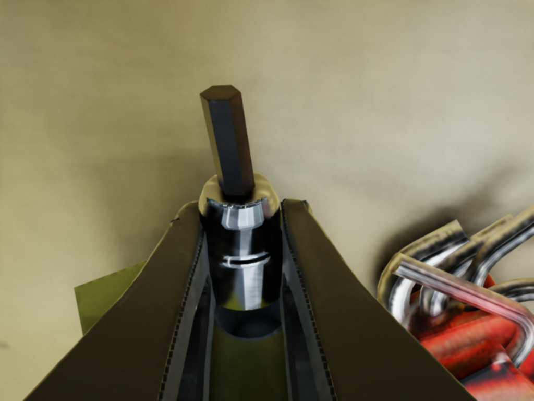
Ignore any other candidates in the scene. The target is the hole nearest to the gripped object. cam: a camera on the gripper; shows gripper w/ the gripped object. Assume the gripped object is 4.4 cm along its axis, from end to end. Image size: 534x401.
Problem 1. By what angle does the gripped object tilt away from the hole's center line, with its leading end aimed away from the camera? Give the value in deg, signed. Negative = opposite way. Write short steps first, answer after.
Leading end at (245, 284)
30 mm back along its center line: (231, 166)
If it were straight, that would be at (221, 204)
The difference has a component of 37.6 px further from the camera
At about 5.07 px/mm, that's 37.6 / 5.07 = 7.4 mm
Its tail end leans asin(7.4 / 30) = 14° that way, so its leading end points nearer to the camera
=> -14

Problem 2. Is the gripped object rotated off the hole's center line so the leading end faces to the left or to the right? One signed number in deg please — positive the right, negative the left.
-7
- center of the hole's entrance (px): (249, 303)
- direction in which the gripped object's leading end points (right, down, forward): [0.05, 0.75, 0.66]

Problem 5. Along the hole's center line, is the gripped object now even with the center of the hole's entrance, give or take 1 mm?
no
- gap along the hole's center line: 10.0 mm
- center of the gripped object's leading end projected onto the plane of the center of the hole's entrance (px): (250, 303)
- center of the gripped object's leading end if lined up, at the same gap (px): (244, 284)
